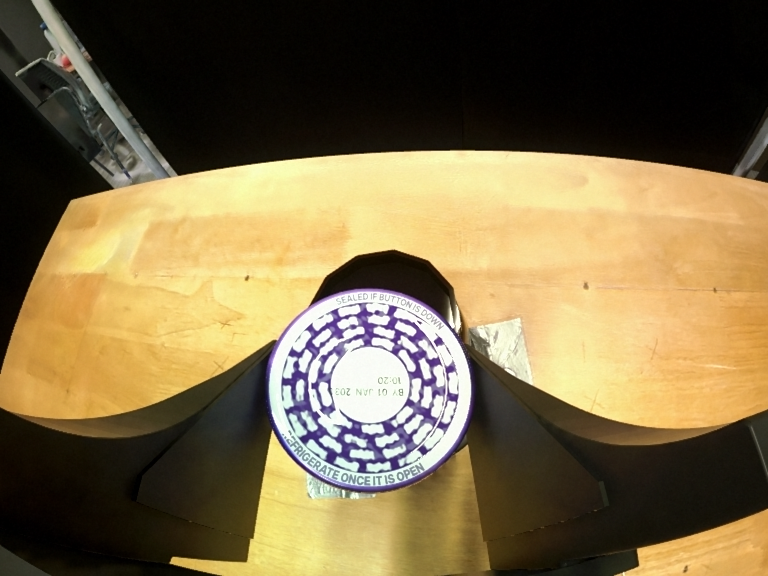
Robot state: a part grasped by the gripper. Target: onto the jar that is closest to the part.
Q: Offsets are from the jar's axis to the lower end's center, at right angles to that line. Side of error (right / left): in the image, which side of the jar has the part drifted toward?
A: Left
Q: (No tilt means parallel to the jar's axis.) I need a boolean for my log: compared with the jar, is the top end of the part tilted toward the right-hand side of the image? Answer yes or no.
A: yes
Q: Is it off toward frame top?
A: No
